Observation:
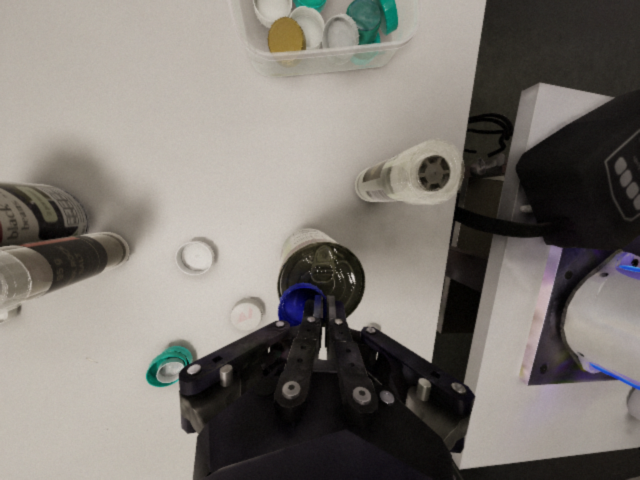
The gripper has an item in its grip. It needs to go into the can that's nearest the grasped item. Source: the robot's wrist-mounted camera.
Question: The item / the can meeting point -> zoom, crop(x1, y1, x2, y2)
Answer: crop(180, 170, 380, 370)
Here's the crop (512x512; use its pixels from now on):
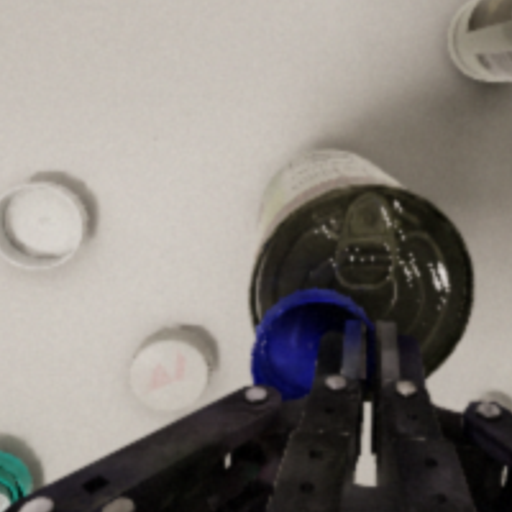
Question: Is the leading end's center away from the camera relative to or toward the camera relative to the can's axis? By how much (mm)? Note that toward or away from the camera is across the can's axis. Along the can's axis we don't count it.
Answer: 9.3 mm away
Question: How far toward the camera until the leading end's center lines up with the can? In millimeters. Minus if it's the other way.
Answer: 9.3
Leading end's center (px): [313, 344]
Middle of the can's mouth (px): [365, 296]
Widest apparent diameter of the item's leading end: 122 px
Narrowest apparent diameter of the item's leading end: 111 px
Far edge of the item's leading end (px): [331, 396]
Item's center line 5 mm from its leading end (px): [315, 351]
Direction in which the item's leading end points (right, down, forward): [-0.16, -0.16, 0.97]
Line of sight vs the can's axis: 23°
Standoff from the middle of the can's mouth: 1.6 mm
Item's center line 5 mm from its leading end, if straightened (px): [315, 351]
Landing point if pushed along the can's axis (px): [313, 342]
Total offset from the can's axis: 22.5 mm
